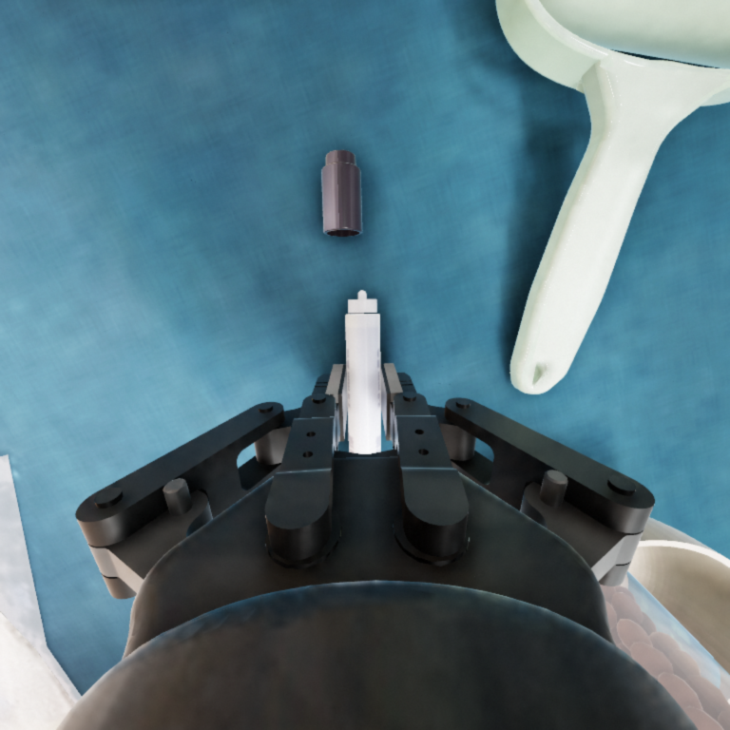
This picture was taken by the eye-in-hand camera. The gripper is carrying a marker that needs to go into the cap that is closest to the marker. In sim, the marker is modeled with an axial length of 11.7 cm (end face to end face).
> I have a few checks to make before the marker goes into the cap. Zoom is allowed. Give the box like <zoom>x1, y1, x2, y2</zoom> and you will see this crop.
<zoom>250, 160, 500, 410</zoom>
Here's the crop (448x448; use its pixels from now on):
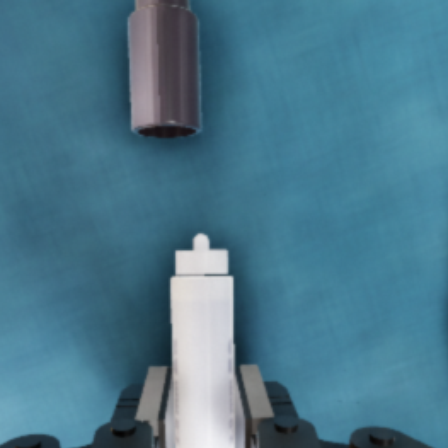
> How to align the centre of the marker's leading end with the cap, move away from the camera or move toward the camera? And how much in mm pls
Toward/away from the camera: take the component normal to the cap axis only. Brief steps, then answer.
Leading end at [201, 233], cap at [167, 131]
Gap along the axis ≈ 25.9 mm
Pushed straight in, it lands at [198, 129]
Its miss has a component of 1.5 px toward the camera
Scale that way ≈ 0.79 px/mm
Offset = 1.5 / 0.79 = 1.9 mm
=> 1.9 mm away
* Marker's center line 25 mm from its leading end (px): [202, 327]
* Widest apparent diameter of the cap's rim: 59 px
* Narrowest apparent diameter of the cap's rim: 12 px
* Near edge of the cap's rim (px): [166, 125]
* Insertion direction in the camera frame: [-0.02, -0.98, -0.21]
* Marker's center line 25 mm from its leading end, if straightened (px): [202, 327]
